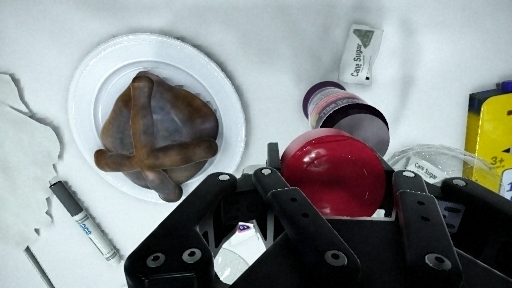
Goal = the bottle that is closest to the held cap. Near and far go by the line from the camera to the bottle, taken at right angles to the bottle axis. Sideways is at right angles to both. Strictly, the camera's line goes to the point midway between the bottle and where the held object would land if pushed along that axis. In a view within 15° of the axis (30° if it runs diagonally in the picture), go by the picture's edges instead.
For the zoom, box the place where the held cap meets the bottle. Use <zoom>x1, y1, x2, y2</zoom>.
<zoom>200, 58, 430, 288</zoom>
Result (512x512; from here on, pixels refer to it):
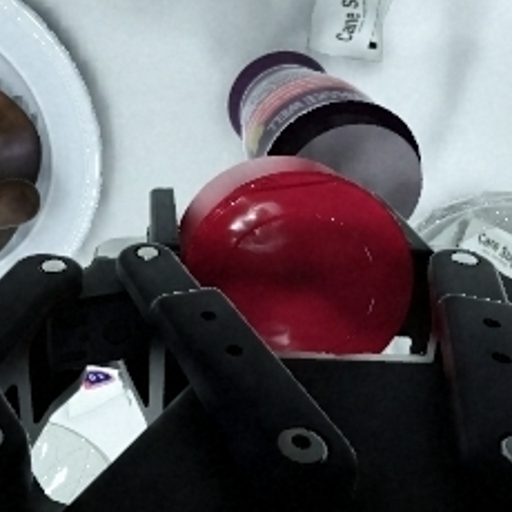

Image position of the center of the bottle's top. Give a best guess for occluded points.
x=350, y=191

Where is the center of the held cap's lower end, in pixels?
x=274, y=255

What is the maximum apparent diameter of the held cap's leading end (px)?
205

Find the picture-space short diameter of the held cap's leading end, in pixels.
191

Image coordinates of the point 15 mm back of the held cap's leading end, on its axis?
x=289, y=276

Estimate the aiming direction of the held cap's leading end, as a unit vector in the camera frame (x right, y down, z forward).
[0.03, -0.20, 0.98]

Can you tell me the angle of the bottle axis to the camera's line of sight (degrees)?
29

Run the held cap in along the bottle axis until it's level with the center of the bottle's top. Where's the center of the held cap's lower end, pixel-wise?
x=249, y=193

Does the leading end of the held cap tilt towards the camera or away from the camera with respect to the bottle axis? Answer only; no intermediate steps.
away

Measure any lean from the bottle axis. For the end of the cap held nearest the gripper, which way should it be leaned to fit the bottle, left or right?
left

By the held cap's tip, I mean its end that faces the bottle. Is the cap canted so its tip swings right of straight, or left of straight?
Left

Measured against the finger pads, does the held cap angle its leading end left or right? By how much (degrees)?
0 degrees
